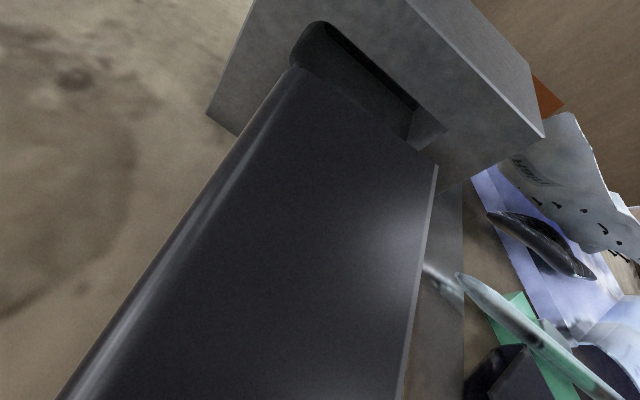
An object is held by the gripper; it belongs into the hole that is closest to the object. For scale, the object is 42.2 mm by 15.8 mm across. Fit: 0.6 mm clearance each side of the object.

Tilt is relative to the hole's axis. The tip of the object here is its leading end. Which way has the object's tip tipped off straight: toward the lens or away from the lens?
Toward the lens, by 5°.

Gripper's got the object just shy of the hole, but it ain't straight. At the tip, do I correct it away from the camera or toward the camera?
Away

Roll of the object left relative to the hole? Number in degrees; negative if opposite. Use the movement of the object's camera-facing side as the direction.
3

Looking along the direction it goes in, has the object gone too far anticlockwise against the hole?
Yes

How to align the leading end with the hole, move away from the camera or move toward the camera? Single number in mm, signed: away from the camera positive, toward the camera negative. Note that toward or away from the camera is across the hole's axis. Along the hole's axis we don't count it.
-3.6

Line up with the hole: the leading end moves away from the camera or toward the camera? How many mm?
3.6 mm toward

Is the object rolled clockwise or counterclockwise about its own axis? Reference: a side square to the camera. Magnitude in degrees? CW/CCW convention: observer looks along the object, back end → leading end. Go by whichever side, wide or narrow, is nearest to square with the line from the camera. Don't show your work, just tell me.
17 deg clockwise

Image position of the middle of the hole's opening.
(364, 97)

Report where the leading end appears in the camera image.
(351, 134)

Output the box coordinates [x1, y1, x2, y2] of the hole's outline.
[282, 9, 448, 163]

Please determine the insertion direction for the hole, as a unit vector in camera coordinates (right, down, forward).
[0.31, -0.71, 0.63]

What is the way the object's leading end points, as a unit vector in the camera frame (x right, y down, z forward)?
[0.32, -0.77, 0.56]

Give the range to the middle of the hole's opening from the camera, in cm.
8.8 cm

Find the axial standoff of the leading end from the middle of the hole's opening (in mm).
11.8

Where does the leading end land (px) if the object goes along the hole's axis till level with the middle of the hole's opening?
(362, 109)

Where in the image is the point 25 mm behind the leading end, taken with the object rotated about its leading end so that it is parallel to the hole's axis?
(319, 208)
